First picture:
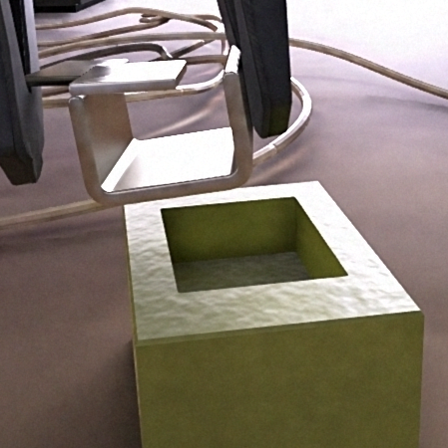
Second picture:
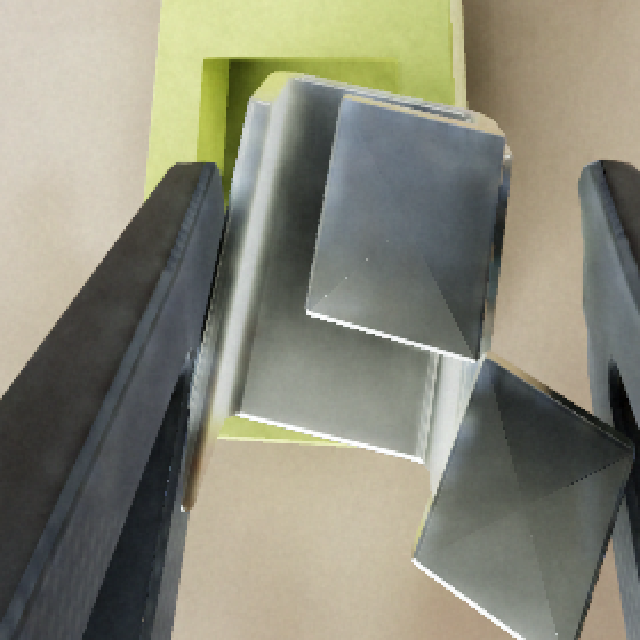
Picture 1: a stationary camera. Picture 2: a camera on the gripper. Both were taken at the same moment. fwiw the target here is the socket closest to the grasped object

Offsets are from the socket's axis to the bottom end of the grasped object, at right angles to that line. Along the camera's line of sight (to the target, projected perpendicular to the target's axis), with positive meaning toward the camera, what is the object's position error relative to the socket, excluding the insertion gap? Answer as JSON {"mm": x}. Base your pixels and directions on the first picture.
{"mm": -0.6}
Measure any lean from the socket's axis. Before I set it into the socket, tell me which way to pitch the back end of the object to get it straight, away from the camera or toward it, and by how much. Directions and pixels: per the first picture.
Toward the camera by 5°
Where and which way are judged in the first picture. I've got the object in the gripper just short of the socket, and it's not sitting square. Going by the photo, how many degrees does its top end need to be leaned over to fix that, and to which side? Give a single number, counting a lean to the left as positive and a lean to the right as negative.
-7°
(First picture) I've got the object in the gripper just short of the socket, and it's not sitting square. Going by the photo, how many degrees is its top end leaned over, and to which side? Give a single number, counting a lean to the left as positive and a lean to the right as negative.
7°
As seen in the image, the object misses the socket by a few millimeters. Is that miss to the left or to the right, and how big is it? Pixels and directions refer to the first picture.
To the left, 10.3 mm
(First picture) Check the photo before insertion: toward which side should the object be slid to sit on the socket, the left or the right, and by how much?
The right, 10.3 mm
